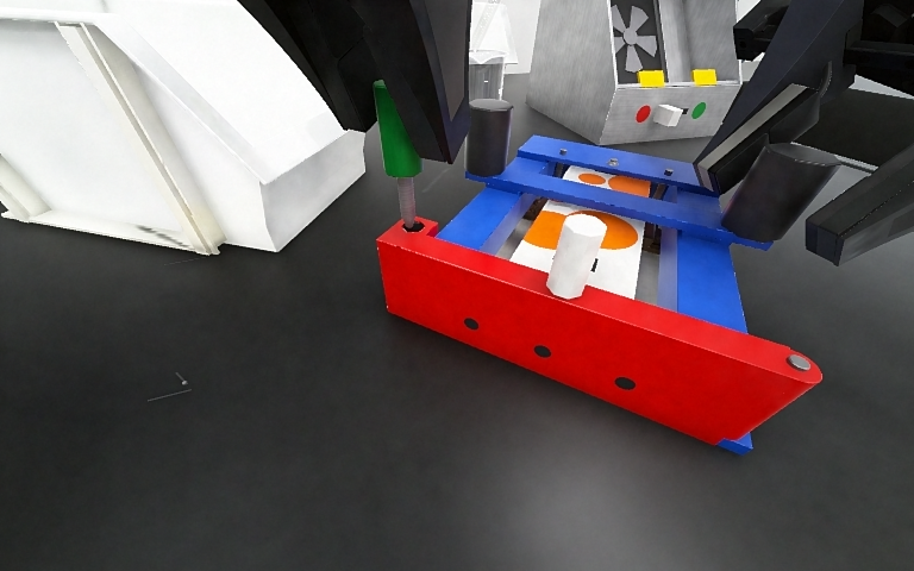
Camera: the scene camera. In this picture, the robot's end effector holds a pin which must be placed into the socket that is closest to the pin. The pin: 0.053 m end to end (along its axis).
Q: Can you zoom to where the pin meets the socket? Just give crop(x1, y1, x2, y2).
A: crop(370, 140, 490, 260)
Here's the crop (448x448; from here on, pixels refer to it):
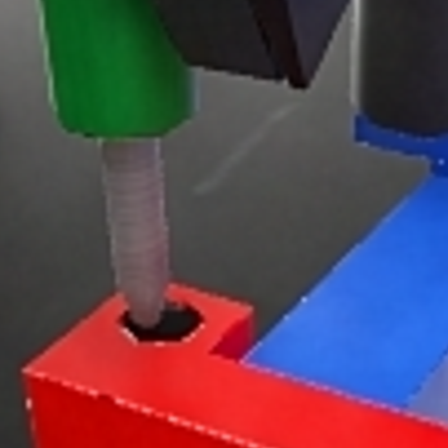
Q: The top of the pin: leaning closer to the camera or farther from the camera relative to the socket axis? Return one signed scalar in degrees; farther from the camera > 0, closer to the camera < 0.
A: +1
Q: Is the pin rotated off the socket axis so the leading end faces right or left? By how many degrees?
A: Right, 1°
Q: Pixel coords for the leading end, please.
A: [146, 321]
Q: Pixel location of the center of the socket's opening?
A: [161, 320]
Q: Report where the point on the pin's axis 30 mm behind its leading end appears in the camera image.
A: [120, 55]
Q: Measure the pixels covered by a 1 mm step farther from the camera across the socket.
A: 4.5
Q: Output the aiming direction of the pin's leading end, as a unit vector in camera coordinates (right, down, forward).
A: [-0.01, 0.75, 0.66]
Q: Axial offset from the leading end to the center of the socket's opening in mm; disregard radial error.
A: 2 mm
